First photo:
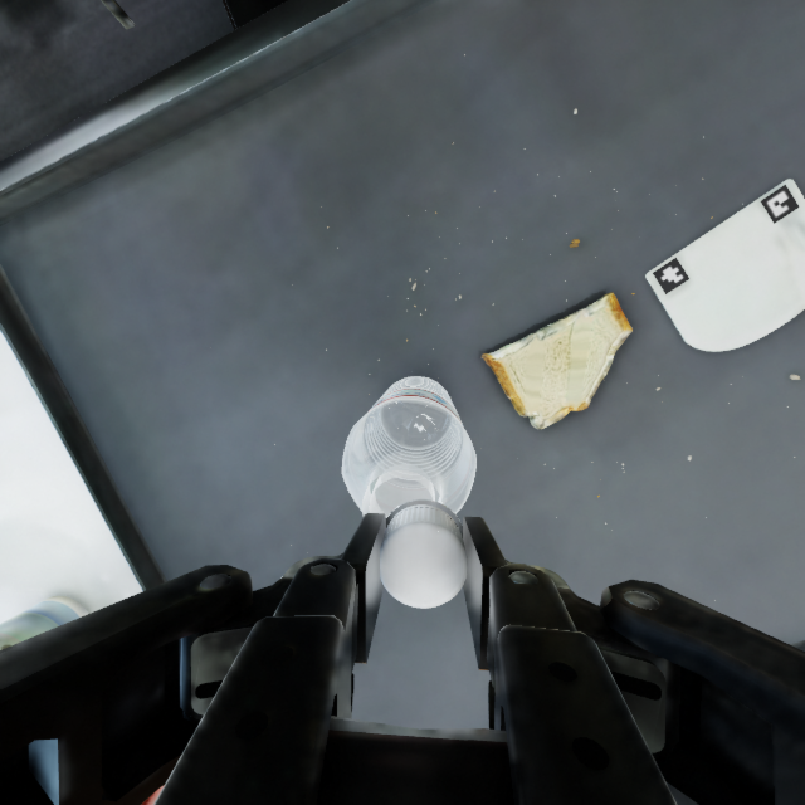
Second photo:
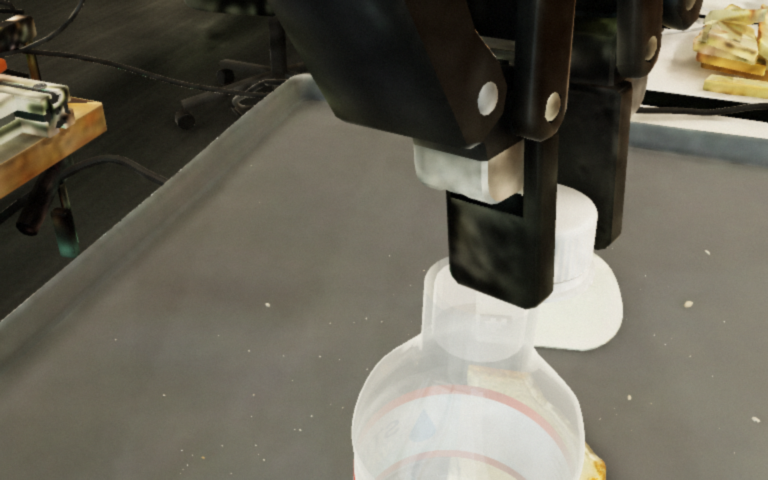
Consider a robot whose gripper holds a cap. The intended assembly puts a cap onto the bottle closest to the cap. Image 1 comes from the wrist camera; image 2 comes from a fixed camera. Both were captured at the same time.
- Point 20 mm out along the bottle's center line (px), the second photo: x=491, y=210
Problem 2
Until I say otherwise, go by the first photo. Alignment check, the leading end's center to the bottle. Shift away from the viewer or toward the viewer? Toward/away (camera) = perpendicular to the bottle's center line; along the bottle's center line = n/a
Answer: Toward
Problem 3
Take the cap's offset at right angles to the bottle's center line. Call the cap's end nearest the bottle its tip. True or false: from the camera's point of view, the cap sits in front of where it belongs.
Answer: False
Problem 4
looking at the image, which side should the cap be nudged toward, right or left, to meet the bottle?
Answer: left
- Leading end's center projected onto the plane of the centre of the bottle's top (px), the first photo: x=422, y=532
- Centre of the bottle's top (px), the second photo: x=483, y=285
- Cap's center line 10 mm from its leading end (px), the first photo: x=422, y=555
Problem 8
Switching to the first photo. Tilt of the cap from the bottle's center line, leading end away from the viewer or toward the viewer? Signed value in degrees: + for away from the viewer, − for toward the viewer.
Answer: 4
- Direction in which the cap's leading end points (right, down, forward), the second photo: [0.03, 0.86, 0.51]
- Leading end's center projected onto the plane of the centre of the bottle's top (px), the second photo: x=529, y=286
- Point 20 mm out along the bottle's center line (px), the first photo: x=397, y=540
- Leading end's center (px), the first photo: x=422, y=540
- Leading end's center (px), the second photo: x=532, y=269
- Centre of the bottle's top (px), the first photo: x=402, y=509
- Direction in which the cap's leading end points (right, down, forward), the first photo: [0.06, -0.08, 0.99]
